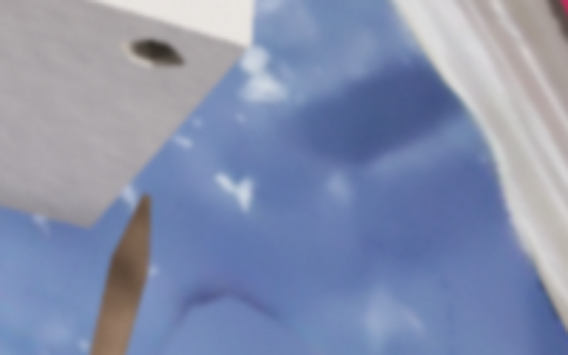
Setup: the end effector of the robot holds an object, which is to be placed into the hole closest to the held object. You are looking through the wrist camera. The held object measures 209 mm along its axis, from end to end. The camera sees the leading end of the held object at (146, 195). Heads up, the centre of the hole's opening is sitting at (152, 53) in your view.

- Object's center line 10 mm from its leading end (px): (130, 262)
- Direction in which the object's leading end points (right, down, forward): [0.23, -0.86, 0.46]
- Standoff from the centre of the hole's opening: 13 mm
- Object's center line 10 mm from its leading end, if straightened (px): (140, 265)
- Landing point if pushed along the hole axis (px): (155, 109)
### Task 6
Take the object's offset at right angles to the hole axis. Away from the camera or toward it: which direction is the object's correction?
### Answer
Toward the camera.
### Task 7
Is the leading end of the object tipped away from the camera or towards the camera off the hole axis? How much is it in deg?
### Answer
1° away
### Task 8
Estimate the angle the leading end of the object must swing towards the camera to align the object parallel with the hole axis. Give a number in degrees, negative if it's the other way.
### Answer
1
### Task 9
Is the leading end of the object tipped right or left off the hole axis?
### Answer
Right
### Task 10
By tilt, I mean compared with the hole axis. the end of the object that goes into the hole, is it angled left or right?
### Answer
right
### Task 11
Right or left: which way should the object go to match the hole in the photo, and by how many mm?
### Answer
Left, 1 mm
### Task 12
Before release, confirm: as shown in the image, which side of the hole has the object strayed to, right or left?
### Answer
Right
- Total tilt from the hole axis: 7°
